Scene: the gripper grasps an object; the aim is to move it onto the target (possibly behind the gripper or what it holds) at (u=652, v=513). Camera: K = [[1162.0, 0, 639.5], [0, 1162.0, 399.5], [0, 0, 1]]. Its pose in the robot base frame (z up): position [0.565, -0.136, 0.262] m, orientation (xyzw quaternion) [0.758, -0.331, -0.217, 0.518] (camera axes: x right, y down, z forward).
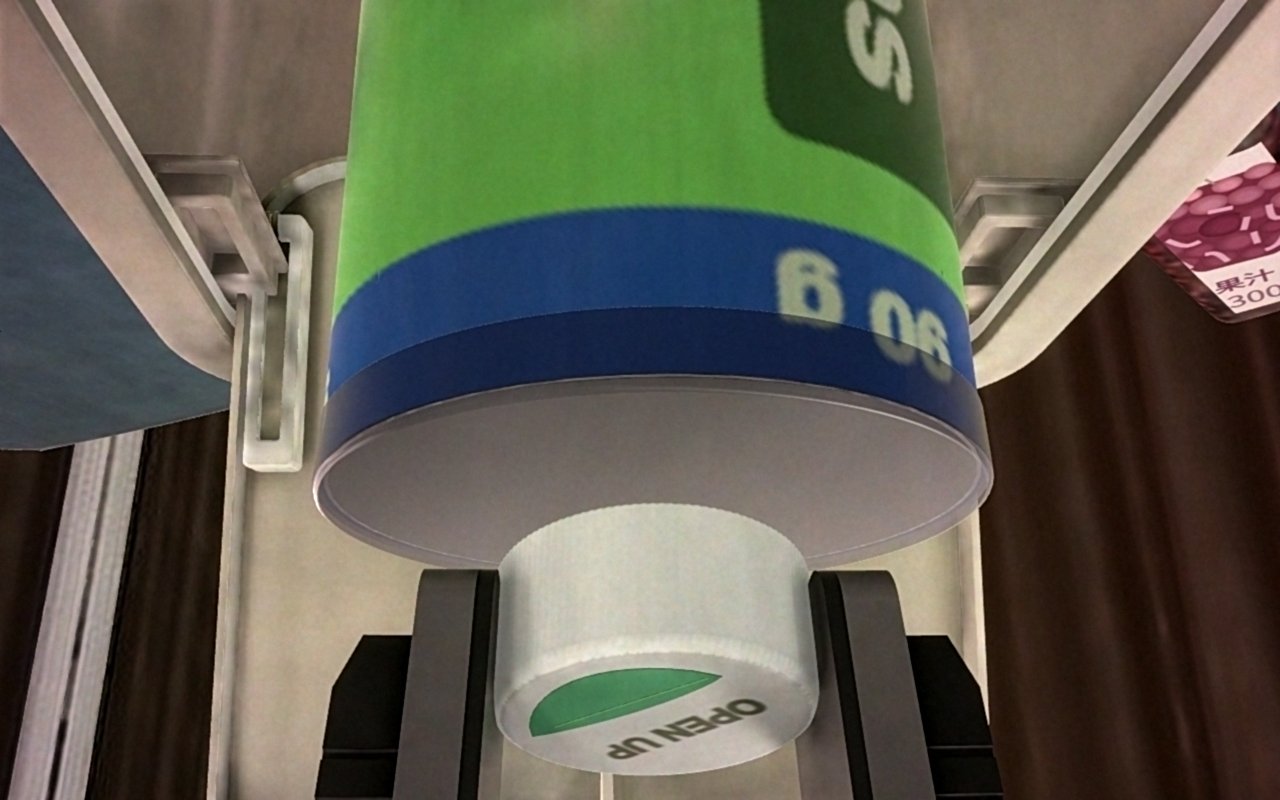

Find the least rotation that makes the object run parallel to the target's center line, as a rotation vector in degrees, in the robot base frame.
[11, -12, 0]
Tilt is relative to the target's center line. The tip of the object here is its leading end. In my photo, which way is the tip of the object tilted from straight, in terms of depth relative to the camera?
Away from the camera
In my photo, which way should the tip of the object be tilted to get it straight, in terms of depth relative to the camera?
Toward the camera
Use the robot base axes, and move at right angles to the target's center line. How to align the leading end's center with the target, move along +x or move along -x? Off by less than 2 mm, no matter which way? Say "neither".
neither
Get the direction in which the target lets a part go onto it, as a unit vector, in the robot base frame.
[0.00, 0.00, -1.00]
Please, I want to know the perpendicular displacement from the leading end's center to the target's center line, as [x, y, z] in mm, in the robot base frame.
[0.0, -0.2, 0.0]
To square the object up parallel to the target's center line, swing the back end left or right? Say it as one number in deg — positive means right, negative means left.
-1
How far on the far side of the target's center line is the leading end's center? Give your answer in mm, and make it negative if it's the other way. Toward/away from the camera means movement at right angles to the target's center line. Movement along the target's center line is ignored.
-0.1
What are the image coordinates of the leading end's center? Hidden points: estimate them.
[651, 585]
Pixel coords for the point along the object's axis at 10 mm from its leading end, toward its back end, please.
[654, 680]
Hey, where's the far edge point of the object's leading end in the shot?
[653, 653]
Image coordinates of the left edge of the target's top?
[321, 520]
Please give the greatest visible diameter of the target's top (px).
685 px
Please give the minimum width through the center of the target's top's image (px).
198 px
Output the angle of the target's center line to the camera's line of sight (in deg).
74°
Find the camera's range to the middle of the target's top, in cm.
11.9 cm
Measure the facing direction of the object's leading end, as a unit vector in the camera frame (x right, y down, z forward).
[-0.02, -0.79, 0.61]
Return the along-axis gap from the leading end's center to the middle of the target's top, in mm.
7.4 mm
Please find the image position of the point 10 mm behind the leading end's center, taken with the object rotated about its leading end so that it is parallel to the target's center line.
[653, 688]
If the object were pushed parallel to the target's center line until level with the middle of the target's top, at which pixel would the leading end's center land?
[650, 513]
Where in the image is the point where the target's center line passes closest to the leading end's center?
[653, 586]
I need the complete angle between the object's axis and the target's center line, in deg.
16°
